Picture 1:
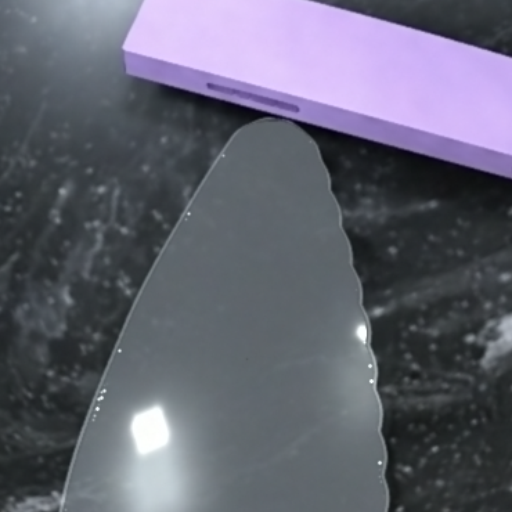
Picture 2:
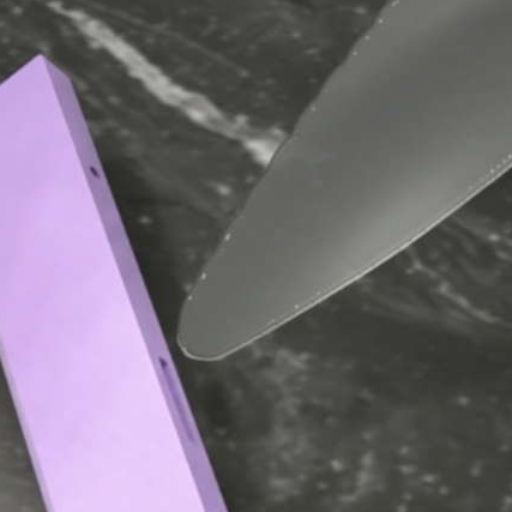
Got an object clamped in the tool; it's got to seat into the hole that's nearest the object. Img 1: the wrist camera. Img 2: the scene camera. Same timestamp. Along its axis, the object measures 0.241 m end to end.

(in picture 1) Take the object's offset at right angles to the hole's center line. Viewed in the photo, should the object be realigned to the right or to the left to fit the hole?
Left
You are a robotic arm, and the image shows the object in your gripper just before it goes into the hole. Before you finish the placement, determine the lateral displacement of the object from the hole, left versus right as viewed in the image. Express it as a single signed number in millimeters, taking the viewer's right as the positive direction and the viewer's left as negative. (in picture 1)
+7.3 mm
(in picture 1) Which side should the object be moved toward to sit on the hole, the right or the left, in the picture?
left
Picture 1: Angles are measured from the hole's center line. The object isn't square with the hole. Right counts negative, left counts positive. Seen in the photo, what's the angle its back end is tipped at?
-8°
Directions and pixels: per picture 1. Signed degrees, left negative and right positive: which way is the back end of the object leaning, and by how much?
+8°
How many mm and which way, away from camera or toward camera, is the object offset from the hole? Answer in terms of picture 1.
4.1 mm toward the camera.
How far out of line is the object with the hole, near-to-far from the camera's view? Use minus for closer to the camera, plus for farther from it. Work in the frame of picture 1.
-4.1 mm
